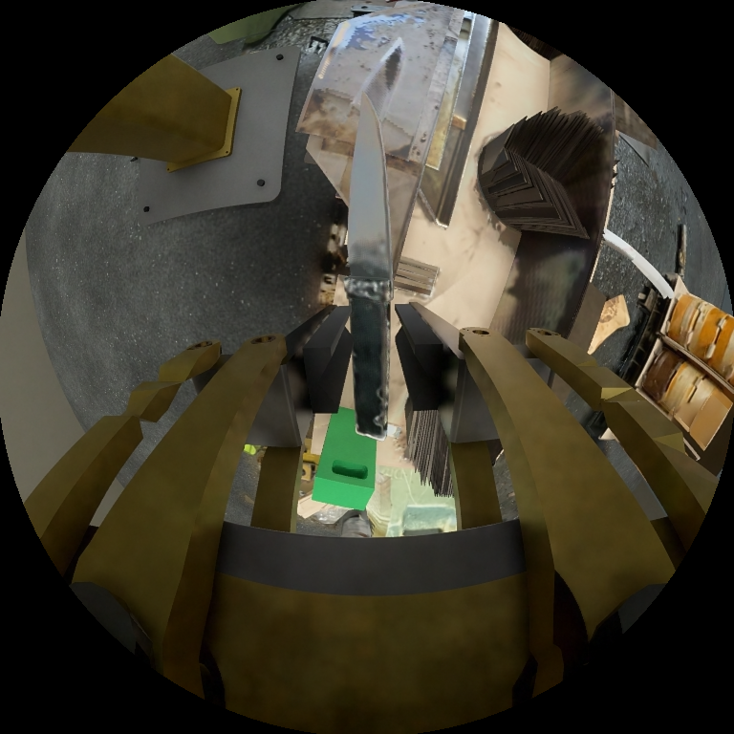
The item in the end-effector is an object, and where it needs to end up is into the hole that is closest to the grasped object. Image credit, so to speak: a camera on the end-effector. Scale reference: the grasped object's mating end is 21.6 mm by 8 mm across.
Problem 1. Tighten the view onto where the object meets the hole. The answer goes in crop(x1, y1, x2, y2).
crop(280, 320, 460, 500)
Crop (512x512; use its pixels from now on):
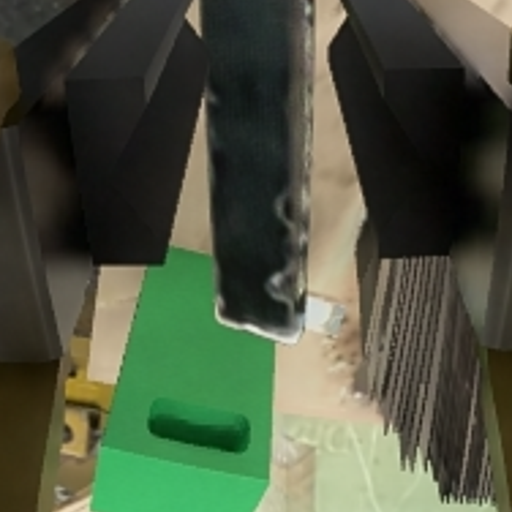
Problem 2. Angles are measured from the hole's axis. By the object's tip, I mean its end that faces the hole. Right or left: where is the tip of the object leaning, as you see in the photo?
right
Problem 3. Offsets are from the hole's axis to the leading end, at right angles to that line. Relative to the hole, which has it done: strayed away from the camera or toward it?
away
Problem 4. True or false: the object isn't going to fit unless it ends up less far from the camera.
True
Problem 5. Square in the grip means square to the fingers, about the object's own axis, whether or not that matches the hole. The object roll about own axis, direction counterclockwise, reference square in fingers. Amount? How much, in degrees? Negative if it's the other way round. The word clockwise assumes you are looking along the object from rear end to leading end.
-25.6
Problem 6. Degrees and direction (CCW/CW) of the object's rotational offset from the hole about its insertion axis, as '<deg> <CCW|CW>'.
23.5 CW
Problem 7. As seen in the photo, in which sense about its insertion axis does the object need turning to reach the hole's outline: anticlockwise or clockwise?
anticlockwise
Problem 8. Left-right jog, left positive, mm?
6.2 mm
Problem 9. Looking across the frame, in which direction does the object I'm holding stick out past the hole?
To the right.
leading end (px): (260, 329)
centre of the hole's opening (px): (199, 425)
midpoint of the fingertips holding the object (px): (267, 11)
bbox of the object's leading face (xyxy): [217, 309, 303, 349]
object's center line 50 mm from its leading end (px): (257, 143)
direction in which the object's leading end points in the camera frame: [0.02, 0.88, 0.47]
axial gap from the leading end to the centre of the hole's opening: 36.4 mm
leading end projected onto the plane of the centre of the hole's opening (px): (226, 419)
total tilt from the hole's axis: 15.4 degrees
